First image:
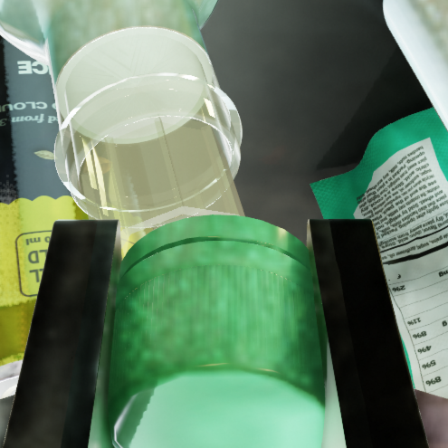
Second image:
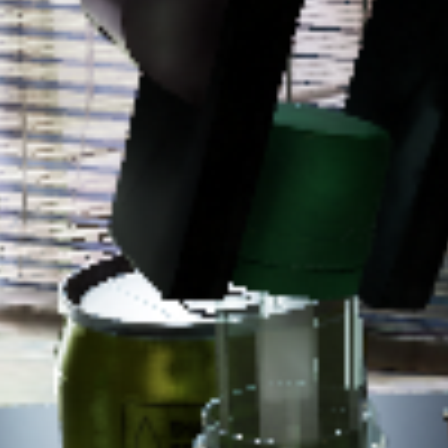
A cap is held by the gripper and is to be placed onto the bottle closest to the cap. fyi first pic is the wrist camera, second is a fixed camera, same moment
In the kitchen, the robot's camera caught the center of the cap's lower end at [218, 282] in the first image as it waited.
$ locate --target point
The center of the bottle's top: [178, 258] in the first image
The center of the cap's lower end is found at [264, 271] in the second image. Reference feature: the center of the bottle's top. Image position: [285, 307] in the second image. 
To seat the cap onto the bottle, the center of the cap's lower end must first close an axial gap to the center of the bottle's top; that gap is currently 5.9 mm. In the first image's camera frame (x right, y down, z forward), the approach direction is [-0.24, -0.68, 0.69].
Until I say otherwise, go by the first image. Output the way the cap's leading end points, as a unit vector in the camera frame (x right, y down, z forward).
[-0.02, -0.65, 0.76]

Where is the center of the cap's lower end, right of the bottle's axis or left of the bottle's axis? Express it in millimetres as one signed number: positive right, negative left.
4

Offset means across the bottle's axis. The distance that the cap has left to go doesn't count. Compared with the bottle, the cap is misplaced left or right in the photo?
Right

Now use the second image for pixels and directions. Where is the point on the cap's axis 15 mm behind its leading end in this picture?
[288, 153]

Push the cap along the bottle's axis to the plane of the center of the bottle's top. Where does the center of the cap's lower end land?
[266, 316]

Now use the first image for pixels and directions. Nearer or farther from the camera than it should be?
nearer

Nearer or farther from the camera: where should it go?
farther

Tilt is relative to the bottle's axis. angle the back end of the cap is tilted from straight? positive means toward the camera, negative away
+6°

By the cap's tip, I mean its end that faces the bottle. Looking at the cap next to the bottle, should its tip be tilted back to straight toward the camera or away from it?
Its tip should be tilted back toward the camera.

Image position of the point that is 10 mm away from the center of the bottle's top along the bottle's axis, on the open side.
[194, 325]

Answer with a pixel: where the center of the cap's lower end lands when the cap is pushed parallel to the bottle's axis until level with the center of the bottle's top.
[207, 243]

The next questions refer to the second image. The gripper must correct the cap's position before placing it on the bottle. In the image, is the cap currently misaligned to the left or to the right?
To the left
